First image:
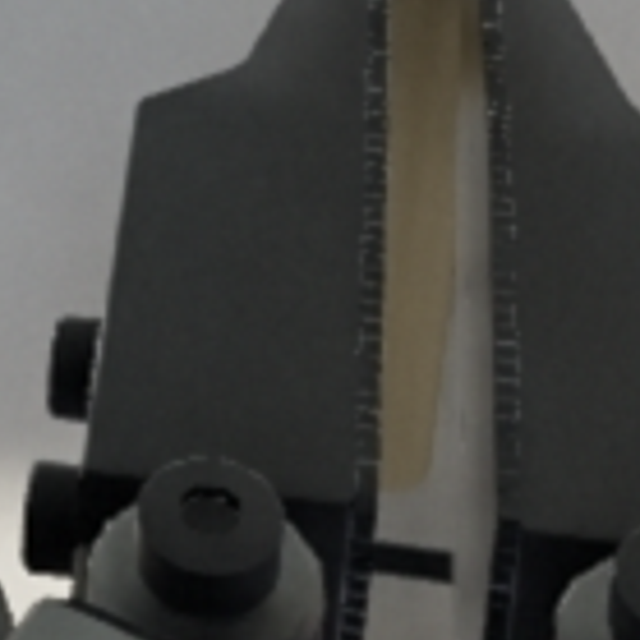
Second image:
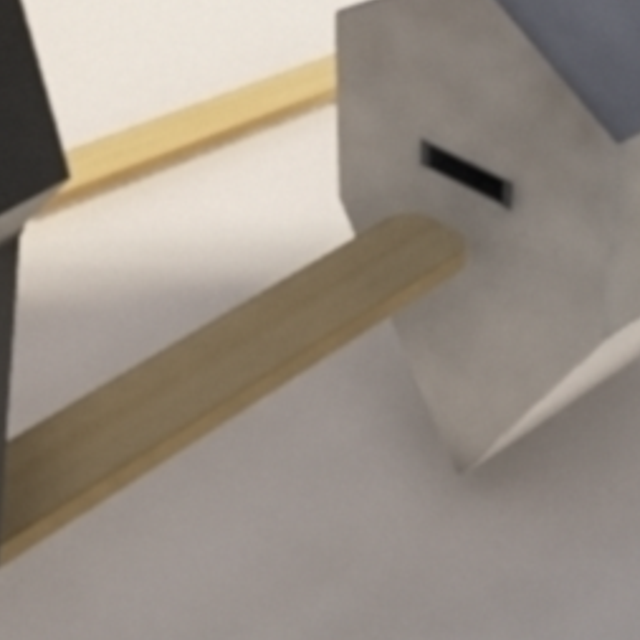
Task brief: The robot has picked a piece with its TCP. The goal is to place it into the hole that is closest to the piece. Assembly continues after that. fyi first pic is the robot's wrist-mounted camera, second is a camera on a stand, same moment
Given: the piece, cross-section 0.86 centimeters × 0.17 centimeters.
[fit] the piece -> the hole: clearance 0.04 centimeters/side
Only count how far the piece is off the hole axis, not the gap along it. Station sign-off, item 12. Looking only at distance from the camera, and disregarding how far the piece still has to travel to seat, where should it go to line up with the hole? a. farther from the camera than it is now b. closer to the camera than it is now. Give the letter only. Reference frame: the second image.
a
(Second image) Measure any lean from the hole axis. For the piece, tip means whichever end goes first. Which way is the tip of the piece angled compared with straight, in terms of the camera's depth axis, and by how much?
Toward the camera, 3°
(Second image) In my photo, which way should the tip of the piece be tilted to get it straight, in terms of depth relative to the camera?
Away from the camera
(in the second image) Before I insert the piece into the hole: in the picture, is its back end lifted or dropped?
Dropped
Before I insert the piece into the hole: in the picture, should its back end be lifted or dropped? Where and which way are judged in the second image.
Lifted
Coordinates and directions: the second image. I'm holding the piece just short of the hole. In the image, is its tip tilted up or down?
Up
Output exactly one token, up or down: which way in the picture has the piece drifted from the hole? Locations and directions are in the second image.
down
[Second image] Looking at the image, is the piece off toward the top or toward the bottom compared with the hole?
It's off toward the bottom of the image.
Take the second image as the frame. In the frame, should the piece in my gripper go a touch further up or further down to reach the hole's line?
up
